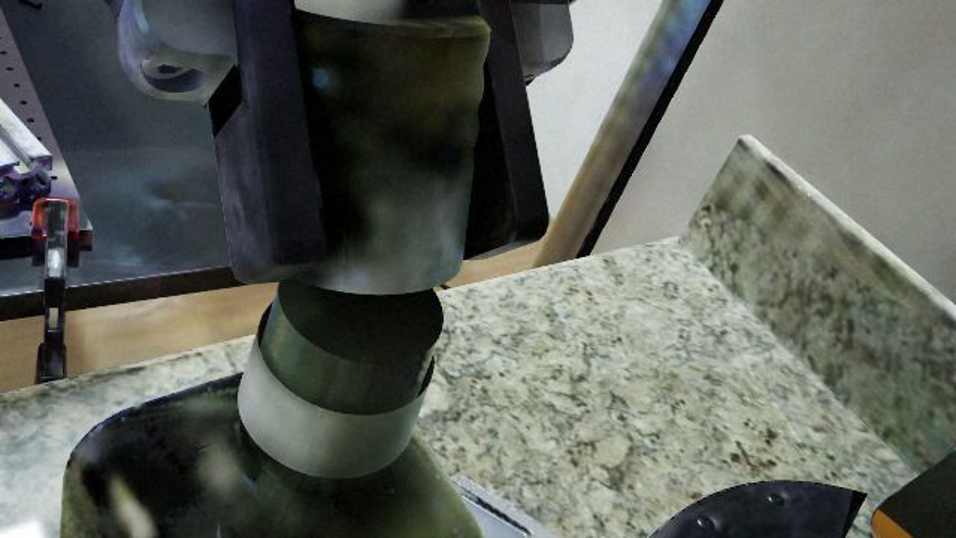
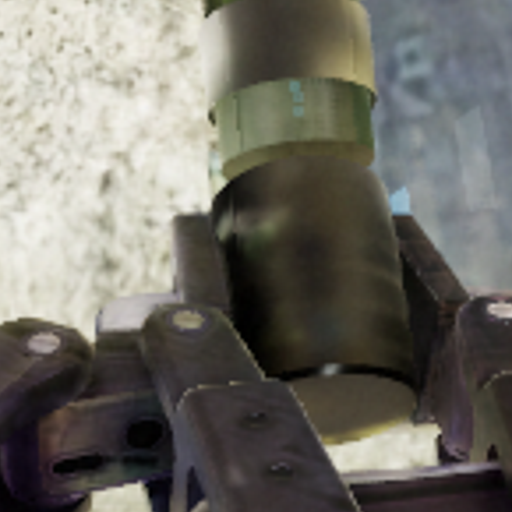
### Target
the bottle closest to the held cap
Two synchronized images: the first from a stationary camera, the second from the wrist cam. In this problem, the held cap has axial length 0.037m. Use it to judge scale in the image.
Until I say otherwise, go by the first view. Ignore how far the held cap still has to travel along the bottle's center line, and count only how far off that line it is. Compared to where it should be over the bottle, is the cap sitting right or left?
left
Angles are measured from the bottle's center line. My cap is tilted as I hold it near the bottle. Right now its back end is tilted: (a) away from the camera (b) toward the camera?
a
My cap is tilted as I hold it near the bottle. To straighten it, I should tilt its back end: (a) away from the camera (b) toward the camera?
b
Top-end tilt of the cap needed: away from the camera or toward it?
The top end needs tilting 16° toward the camera.
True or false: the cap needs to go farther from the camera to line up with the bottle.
False
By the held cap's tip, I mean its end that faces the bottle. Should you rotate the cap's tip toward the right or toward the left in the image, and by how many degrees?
Toward the left, 13°
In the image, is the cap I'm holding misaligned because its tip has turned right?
Yes
